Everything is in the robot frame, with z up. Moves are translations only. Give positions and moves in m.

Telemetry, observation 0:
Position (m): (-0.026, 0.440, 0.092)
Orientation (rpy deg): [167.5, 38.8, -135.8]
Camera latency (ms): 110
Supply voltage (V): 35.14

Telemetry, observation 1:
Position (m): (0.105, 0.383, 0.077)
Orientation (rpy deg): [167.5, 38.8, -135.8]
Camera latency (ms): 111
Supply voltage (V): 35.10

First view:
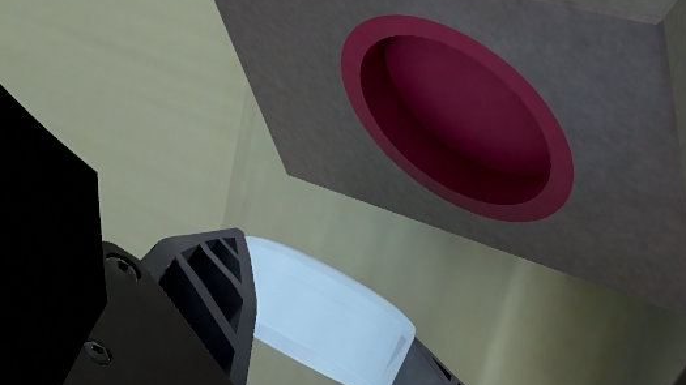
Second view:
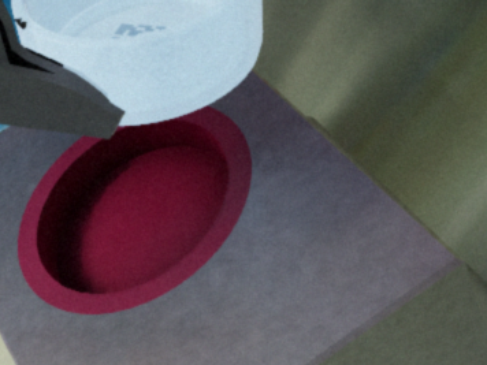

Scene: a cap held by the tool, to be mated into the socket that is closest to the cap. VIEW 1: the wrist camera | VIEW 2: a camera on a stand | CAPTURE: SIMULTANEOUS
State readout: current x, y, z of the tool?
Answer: (0.105, 0.383, 0.077)

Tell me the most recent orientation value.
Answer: [167.5, 38.8, -135.8]

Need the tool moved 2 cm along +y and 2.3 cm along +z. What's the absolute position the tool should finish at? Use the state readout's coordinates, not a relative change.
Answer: (0.105, 0.403, 0.100)
